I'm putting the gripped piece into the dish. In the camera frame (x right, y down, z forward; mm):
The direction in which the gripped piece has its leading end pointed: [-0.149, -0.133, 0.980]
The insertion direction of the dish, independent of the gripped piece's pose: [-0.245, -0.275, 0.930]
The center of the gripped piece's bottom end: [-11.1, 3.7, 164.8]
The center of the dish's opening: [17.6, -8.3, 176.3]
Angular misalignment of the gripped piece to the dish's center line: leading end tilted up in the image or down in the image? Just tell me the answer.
Down
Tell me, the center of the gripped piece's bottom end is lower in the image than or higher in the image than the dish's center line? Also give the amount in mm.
Lower, 8.2 mm
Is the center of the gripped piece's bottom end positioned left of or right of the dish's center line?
Left
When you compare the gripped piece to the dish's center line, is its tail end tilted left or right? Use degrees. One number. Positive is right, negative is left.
-5
